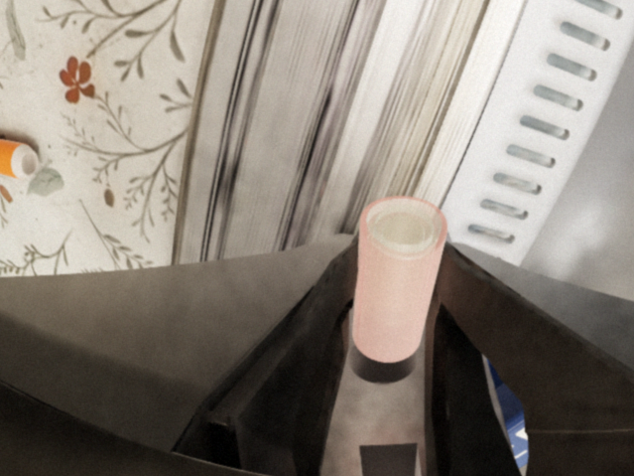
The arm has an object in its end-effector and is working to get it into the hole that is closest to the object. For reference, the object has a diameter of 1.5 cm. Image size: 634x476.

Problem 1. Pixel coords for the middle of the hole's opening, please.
(383, 357)
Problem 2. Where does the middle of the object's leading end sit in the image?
(386, 333)
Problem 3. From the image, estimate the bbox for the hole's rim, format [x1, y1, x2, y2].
[348, 334, 417, 383]
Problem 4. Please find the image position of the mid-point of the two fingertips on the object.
(395, 268)
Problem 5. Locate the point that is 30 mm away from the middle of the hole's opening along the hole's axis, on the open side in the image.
(381, 266)
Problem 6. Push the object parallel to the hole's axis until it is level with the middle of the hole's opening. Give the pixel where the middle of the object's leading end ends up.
(387, 377)
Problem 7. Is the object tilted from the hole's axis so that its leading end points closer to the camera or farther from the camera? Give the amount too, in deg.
12.7° farther
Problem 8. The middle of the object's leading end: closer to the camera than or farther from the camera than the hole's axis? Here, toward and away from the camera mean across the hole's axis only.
closer
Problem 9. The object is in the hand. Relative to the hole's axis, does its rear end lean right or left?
right
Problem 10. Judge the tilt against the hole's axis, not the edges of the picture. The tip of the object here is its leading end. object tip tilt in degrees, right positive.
-5.2
